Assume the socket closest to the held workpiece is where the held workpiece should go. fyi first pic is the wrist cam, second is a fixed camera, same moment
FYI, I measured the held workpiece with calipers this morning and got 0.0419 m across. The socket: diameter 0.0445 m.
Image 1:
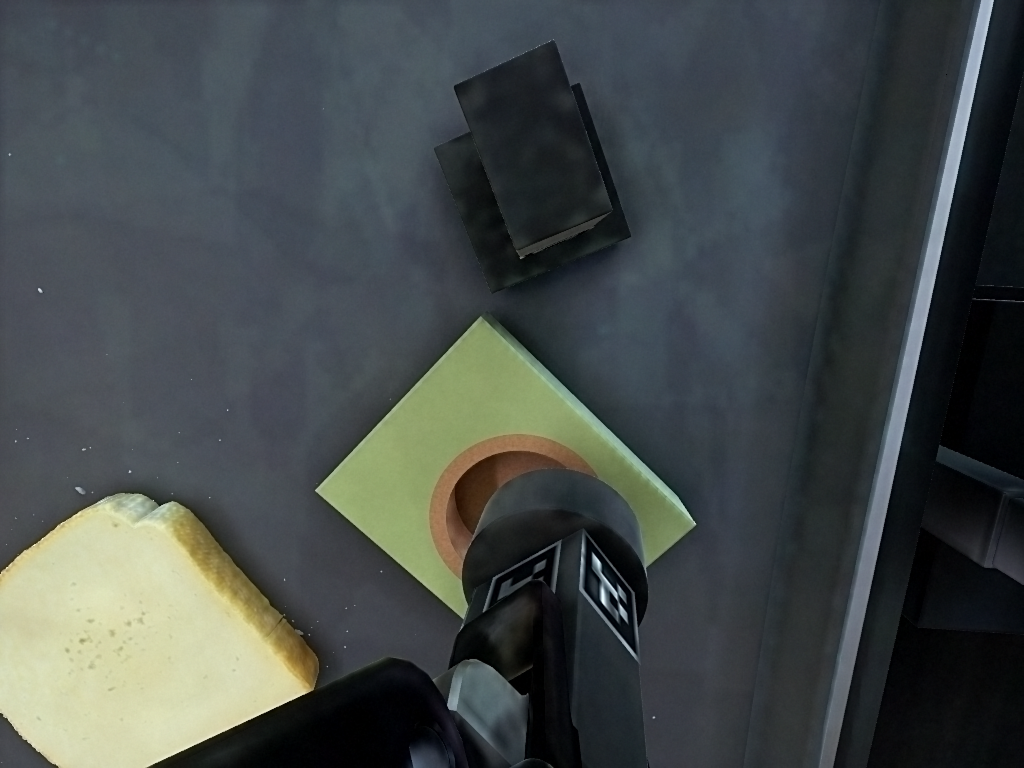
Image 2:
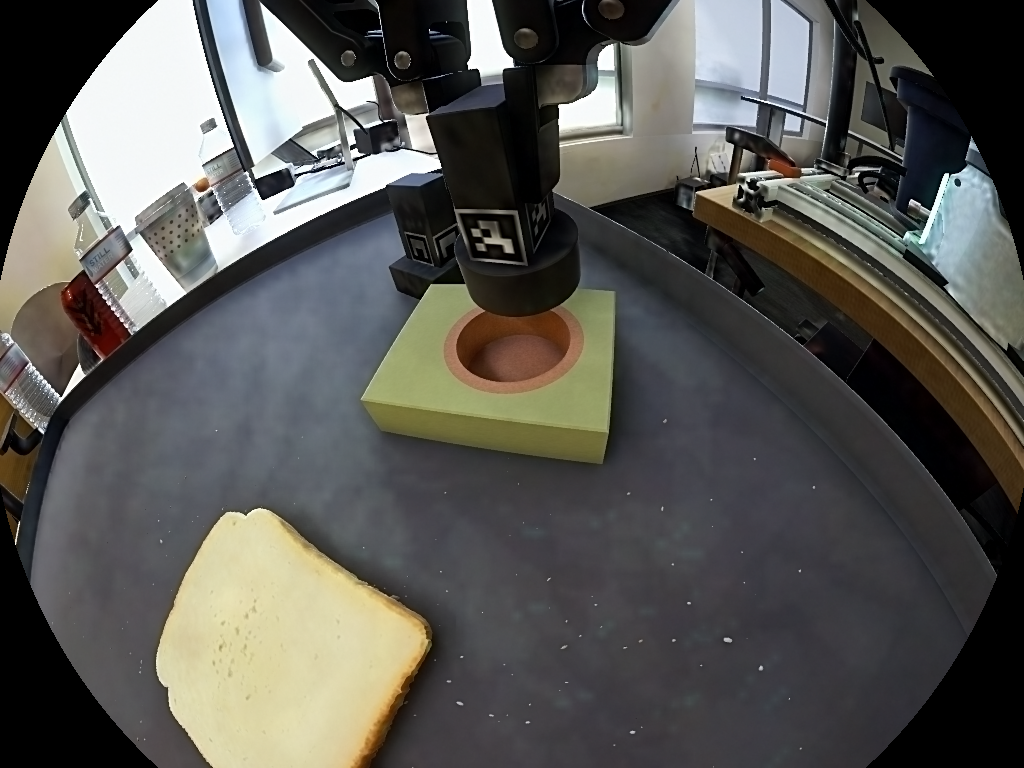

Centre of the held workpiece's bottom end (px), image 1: (558, 540)
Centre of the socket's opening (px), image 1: (519, 520)
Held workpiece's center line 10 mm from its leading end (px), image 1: (555, 565)
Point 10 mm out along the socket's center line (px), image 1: (518, 537)
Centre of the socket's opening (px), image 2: (512, 338)
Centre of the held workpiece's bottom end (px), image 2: (523, 275)
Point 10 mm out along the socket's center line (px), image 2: (509, 318)
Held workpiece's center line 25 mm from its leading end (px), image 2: (512, 219)
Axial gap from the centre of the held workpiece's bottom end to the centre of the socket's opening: 0.0213 m
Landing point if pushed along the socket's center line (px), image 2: (528, 320)
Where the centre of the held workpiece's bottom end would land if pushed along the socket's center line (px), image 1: (555, 504)
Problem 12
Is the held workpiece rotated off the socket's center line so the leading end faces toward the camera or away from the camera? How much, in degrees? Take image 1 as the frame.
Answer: 5° toward
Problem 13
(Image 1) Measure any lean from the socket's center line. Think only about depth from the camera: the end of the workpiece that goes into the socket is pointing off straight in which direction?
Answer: Toward the camera
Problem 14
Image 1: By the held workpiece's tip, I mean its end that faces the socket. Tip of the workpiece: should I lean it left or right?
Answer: Left.
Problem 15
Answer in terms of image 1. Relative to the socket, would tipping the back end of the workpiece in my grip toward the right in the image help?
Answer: Yes
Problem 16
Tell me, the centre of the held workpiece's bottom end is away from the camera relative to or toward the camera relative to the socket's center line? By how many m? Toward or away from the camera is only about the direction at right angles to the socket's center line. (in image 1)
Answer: 0.0052 m toward
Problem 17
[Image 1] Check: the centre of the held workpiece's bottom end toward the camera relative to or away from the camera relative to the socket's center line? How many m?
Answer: 0.0052 m toward
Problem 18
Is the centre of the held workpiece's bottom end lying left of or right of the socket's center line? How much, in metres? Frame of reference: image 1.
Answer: 0.0109 m right
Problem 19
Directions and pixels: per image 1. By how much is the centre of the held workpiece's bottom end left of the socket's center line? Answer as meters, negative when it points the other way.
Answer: -0.0109
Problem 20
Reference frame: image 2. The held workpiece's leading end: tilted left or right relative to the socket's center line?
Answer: Right
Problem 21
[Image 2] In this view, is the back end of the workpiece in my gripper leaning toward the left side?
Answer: Yes
